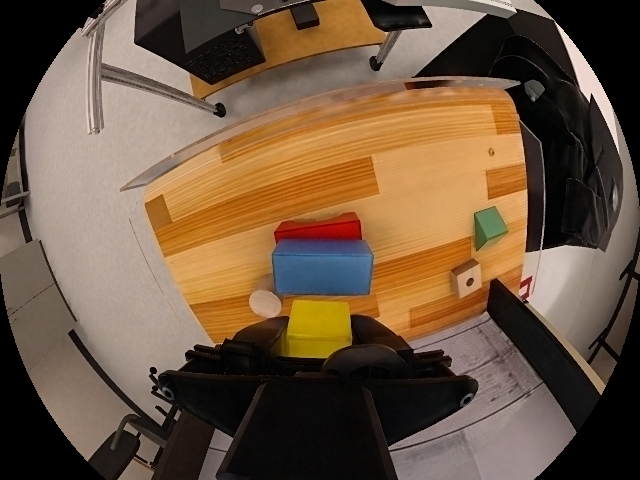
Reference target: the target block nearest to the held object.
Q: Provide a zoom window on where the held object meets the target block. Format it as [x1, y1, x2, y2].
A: [230, 230, 420, 420]
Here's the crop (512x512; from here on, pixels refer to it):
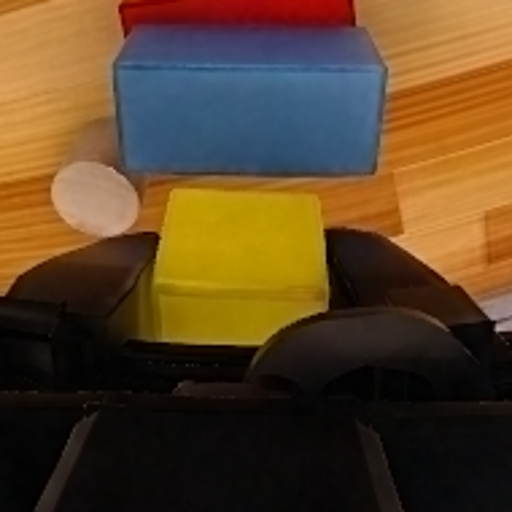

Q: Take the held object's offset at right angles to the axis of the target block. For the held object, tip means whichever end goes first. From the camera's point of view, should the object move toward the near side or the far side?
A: Toward the near side.

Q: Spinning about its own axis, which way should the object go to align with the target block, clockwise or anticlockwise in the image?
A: It should go anticlockwise.

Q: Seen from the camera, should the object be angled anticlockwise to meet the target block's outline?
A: Yes

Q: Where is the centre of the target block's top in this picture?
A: (248, 125)

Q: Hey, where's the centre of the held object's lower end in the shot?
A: (242, 241)

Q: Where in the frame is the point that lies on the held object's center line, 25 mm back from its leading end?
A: (239, 326)

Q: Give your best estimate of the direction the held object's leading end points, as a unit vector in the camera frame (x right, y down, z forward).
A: [0.02, -0.33, 0.94]

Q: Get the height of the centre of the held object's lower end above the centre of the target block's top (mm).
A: 15 mm

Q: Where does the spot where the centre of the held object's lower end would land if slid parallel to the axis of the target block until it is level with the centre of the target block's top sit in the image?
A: (244, 201)
